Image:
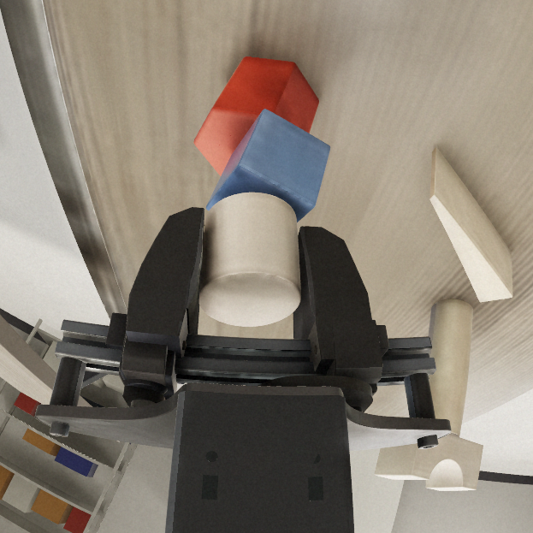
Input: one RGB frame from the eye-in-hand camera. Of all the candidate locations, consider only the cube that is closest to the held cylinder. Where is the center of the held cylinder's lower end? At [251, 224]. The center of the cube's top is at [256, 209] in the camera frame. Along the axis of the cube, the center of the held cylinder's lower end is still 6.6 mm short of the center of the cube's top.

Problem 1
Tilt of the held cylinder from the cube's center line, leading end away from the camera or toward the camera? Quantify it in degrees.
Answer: Away, 8°
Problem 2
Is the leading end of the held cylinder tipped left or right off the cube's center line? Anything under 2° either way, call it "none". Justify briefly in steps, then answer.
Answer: Leading end at [251, 224]
20 mm back along its center line: [250, 275]
If it were straight, that would be at [230, 275]
The difference has a component of 18.7 px right
At about 3.4 px/mm, that's 18.7 / 3.4 = 5.5 mm
Its back end leans asin(5.5 / 20) = 16° that way, so its leading end points left
So: Left
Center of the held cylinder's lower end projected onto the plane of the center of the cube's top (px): [257, 208]
